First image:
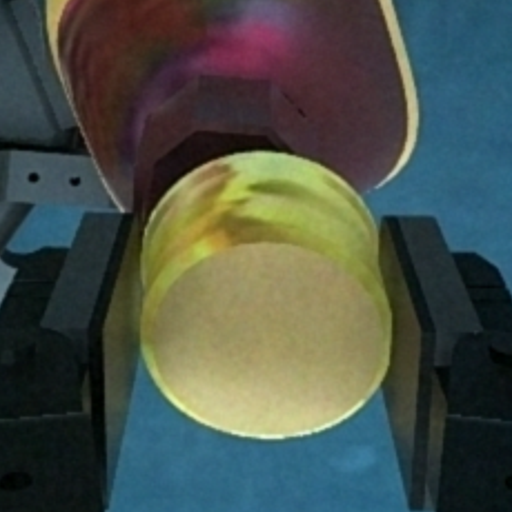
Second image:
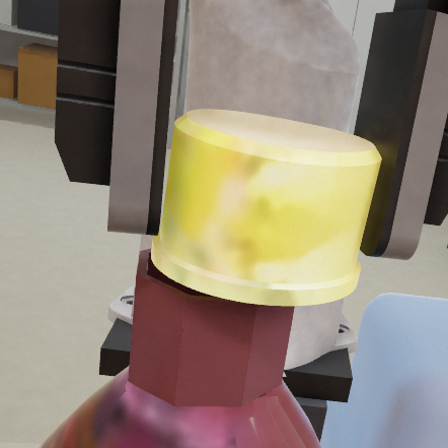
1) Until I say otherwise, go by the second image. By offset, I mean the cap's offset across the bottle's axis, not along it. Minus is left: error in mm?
6.3 mm

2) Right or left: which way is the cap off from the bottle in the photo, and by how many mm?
Right, 6.3 mm

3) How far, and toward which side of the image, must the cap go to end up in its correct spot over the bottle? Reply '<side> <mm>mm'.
left 6.3mm

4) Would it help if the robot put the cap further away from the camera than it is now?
Yes

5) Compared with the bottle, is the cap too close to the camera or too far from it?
Too close
